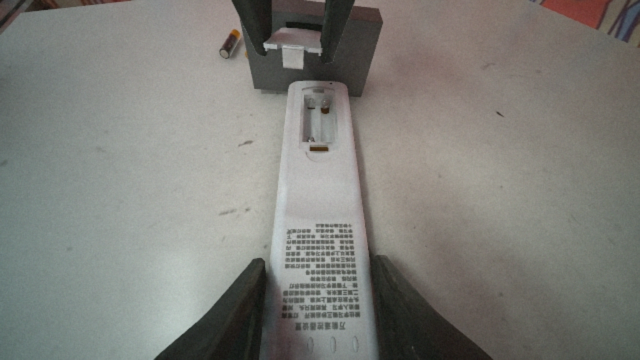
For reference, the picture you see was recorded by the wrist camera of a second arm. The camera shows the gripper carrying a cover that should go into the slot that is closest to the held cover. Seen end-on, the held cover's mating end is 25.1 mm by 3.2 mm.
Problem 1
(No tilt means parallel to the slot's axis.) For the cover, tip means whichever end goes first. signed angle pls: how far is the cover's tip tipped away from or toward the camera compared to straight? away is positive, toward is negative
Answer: +16°
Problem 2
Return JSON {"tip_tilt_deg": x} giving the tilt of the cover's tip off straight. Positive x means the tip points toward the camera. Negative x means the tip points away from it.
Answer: {"tip_tilt_deg": -16}
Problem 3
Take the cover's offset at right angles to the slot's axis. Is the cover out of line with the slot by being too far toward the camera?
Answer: Yes
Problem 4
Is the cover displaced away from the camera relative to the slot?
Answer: No
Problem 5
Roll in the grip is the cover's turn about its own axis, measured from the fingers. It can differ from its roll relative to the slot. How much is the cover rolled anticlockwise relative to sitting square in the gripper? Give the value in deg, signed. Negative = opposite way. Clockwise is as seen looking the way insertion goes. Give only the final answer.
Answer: 1
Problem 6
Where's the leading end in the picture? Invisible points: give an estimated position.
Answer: [301, 31]
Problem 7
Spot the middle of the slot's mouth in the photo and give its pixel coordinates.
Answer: [306, 28]
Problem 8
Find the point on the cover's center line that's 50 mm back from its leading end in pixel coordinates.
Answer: [295, 44]
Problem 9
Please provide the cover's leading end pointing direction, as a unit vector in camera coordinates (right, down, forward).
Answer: [-0.01, -0.67, 0.74]
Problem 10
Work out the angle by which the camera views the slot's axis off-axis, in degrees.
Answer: 22 degrees
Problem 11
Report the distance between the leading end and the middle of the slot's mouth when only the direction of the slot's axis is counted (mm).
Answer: 9 mm
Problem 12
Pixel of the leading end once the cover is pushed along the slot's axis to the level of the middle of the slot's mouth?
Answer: [302, 25]
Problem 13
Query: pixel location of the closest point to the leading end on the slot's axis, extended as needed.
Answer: [305, 34]
